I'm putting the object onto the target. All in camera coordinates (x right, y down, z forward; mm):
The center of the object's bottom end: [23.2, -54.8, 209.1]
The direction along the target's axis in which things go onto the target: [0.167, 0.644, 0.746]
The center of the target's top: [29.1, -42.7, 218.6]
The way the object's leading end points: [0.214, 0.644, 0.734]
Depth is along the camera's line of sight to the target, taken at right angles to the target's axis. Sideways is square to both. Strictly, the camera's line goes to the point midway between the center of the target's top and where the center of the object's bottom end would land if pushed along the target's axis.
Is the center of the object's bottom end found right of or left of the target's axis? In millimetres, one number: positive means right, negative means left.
-3
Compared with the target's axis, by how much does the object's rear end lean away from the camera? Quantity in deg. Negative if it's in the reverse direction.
0
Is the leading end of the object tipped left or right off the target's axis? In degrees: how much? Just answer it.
3° right
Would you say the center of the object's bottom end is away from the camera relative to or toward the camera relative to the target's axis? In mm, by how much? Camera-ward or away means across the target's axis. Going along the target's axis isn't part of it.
3 mm away
